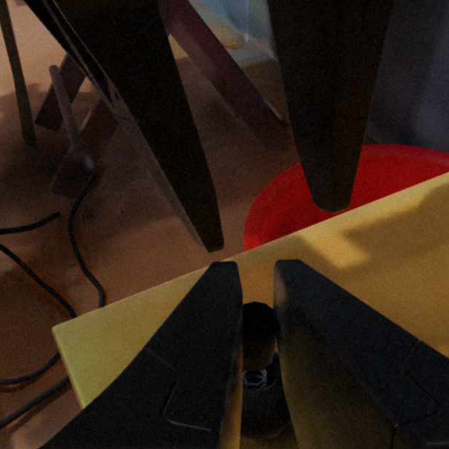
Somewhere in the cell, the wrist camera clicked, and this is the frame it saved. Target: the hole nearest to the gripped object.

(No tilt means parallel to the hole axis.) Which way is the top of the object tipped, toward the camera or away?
toward

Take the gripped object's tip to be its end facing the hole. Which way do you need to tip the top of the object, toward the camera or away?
away

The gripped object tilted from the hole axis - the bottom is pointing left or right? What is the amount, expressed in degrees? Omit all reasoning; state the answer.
Left, 4°

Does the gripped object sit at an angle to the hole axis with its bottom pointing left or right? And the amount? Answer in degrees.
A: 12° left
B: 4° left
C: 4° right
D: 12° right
B

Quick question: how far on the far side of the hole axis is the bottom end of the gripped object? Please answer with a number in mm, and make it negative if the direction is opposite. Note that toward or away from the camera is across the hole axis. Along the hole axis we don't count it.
-0.4

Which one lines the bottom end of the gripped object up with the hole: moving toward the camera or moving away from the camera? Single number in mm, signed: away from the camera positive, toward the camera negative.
0.4
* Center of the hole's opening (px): [254, 369]
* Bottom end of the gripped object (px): [252, 354]
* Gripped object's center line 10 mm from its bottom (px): [255, 327]
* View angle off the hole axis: 37°
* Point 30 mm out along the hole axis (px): [247, 254]
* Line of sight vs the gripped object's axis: 28°
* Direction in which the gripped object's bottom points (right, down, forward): [0.02, 0.60, 0.80]
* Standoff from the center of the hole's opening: 5.2 mm
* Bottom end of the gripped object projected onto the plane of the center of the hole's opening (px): [253, 371]
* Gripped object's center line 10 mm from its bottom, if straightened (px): [250, 318]
